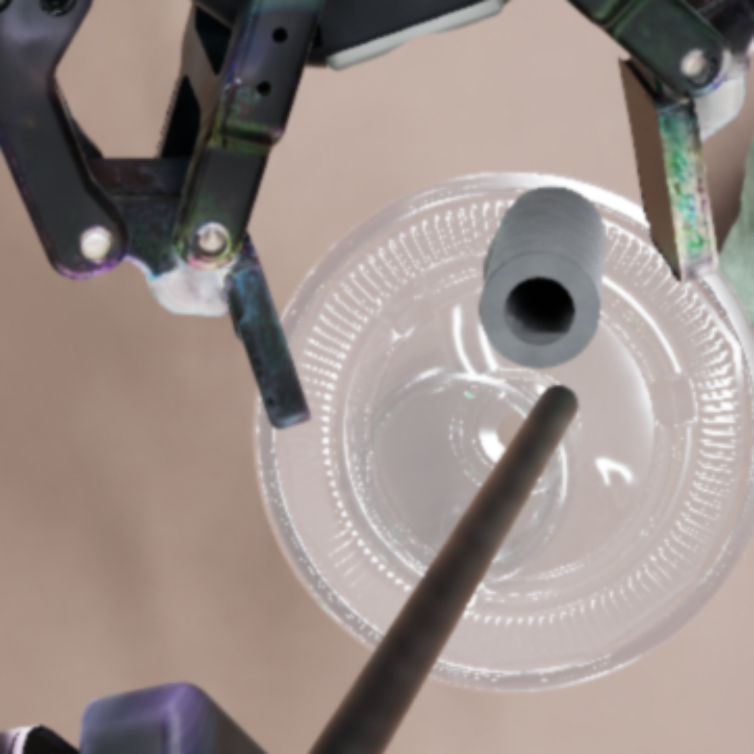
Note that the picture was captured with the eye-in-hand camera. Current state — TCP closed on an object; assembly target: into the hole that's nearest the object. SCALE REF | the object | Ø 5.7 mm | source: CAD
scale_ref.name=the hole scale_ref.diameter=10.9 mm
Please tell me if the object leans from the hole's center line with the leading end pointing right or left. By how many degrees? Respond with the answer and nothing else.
6.8 degrees right
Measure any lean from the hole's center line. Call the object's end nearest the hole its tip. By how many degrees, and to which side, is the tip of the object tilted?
6.8° to the right
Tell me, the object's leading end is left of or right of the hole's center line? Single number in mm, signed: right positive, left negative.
5
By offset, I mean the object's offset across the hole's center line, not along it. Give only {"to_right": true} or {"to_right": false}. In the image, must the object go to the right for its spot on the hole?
{"to_right": false}
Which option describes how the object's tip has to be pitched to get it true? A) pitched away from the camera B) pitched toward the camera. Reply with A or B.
B
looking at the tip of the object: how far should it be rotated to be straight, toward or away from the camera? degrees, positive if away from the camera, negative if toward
-4.1°
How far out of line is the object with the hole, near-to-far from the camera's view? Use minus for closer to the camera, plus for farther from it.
+6 mm
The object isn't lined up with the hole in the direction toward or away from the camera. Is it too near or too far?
Too far
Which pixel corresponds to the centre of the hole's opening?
(539,311)
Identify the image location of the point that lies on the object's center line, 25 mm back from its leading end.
(530,450)
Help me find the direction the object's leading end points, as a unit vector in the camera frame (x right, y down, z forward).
[0.24, -0.34, 0.91]
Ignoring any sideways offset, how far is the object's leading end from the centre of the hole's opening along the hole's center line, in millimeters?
25 mm
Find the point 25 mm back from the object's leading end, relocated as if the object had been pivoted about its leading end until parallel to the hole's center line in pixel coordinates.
(550,466)
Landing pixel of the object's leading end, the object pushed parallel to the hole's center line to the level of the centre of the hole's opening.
(565,351)
